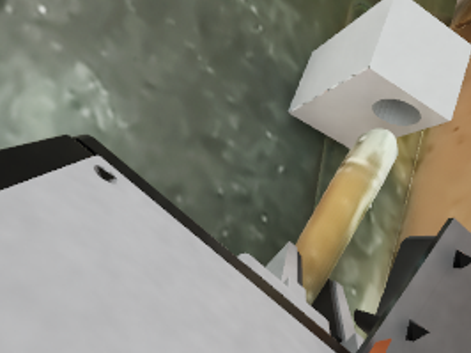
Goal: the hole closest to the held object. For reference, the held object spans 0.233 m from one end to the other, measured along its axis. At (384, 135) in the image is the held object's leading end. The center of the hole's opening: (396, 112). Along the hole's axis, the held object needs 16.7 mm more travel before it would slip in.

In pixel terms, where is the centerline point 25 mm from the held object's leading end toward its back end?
(357, 181)

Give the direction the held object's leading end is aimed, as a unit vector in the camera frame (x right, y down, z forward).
[0.50, -0.81, 0.30]

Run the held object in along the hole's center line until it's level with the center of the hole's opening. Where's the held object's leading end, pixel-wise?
(394, 103)

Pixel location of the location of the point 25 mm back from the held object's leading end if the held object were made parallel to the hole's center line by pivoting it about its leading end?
(366, 186)

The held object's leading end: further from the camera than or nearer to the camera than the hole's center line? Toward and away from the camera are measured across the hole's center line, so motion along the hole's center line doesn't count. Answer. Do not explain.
Nearer

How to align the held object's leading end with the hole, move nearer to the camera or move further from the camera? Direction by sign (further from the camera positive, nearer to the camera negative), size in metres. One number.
0.0083

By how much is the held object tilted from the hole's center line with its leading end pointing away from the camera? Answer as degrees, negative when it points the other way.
2

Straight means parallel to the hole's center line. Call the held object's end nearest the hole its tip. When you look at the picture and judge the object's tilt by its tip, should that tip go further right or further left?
The tip should go further left.

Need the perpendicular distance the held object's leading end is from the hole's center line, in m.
0.0085 m
